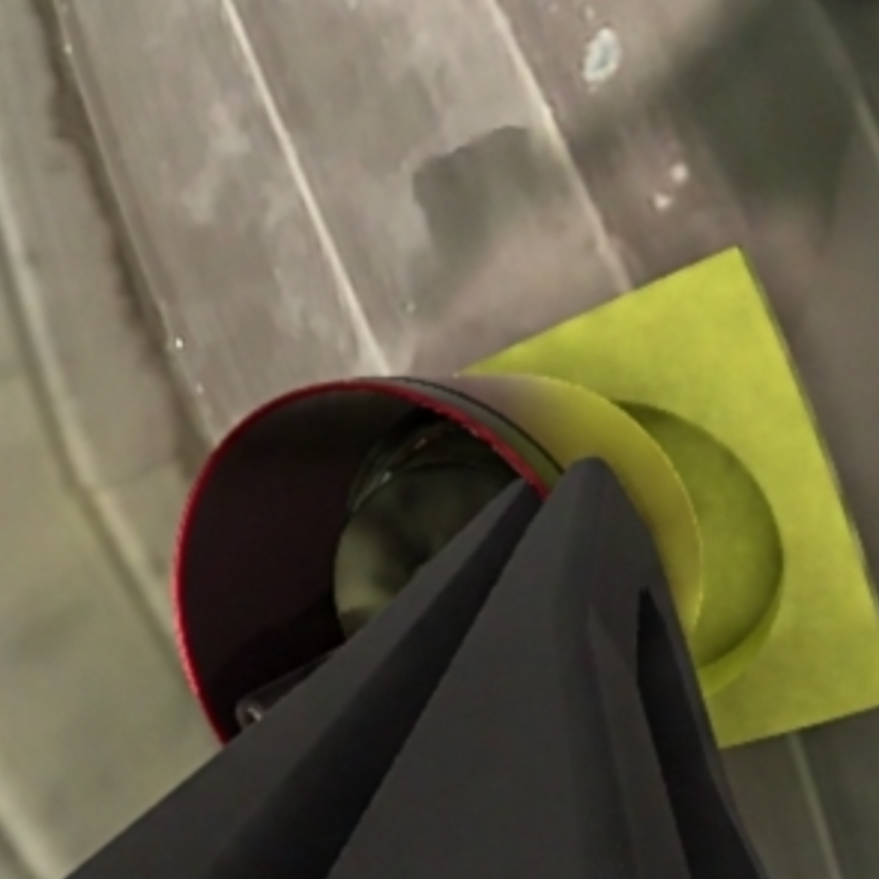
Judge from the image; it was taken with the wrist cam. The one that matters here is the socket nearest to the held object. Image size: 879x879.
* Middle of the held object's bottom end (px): (519, 562)
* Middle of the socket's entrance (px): (612, 569)
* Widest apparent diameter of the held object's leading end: 367 px
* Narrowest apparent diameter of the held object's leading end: 330 px
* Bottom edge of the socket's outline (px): (602, 712)
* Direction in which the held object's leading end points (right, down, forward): [0.41, -0.13, 0.90]
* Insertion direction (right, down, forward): [0.35, -0.28, 0.90]
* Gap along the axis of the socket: 20.6 mm
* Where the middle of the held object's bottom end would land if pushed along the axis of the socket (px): (552, 524)
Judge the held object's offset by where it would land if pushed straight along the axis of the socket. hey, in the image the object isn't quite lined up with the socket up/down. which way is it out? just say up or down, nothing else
up
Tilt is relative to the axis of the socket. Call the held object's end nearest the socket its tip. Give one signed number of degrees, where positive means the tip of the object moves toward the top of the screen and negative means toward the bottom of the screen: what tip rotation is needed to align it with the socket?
8
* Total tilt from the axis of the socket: 9°
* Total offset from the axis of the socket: 14.9 mm
